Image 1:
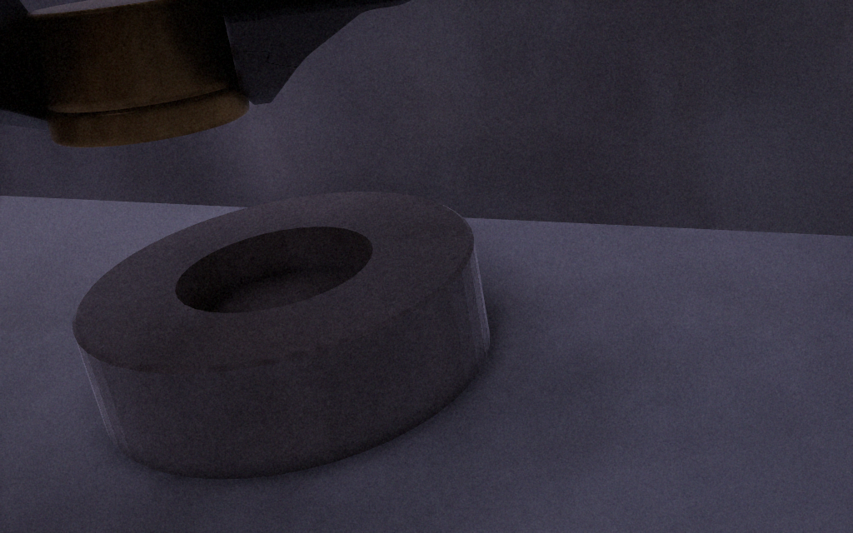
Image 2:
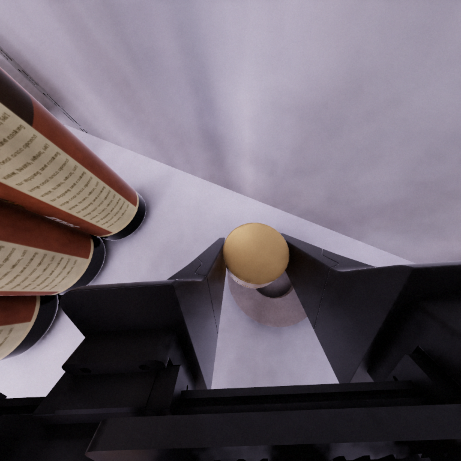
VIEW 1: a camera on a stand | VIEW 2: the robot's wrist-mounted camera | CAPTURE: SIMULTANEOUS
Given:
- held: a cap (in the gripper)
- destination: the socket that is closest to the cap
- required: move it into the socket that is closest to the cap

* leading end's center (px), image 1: [152, 125]
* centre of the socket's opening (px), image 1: [274, 266]
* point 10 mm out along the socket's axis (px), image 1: [262, 220]
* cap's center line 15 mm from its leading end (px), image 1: [136, 47]
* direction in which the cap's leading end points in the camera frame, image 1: [0.12, 0.94, 0.32]
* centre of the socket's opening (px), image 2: [272, 273]
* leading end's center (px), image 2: [252, 260]
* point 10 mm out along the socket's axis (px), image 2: [274, 272]
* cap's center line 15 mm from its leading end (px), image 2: [254, 254]
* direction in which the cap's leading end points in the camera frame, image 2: [0.06, 0.45, 0.89]
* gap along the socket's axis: 30.4 mm
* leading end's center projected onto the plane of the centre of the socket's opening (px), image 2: [251, 266]
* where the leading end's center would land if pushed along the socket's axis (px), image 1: [192, 266]
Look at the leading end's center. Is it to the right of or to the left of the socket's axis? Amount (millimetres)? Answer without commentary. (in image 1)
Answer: left, 15.6 mm
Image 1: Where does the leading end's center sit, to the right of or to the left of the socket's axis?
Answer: left
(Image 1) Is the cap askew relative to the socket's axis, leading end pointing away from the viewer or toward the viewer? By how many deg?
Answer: toward, 4 degrees
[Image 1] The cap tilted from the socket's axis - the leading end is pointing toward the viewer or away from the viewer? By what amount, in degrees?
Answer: toward, 4 degrees
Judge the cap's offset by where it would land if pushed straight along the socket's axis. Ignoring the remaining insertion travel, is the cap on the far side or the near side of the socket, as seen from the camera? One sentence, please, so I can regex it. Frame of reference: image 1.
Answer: It is on the far side.
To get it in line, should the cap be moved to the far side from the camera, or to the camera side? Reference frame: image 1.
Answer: To the camera side, 11.3 mm.
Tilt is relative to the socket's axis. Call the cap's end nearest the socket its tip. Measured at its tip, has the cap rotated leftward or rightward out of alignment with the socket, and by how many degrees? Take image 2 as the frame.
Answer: Leftward, 3°
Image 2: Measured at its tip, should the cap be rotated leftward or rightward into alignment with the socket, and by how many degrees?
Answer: Rightward, 3°
